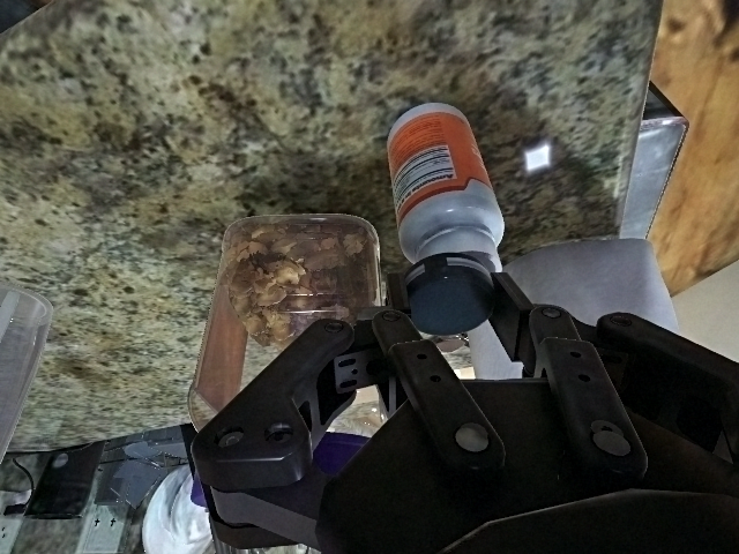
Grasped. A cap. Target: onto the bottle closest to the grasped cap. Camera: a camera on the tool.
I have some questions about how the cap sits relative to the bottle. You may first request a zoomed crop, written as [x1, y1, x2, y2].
[340, 190, 540, 390]
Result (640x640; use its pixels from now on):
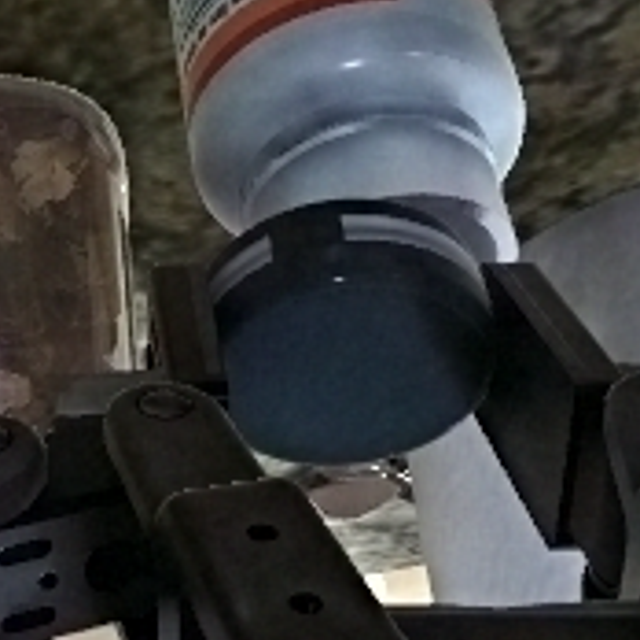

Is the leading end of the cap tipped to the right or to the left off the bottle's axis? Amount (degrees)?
0.1° right

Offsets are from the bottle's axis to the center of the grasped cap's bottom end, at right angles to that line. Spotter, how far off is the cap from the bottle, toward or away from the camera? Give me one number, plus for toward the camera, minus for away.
+5 mm

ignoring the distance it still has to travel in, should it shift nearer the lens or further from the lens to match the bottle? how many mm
further from the lens, 5 mm

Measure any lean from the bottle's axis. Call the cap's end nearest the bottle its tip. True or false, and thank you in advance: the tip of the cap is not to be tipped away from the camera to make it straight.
True

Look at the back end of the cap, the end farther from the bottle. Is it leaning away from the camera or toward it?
Toward it
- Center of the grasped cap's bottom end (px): [335, 303]
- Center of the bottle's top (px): [386, 276]
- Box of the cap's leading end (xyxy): [193, 196, 478, 395]
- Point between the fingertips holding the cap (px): [335, 324]
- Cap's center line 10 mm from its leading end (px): [345, 358]
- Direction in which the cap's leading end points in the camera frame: [0.00, -0.70, 0.71]
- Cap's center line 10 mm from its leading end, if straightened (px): [347, 365]
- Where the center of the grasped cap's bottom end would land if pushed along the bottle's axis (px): [328, 269]
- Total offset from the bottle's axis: 9 mm
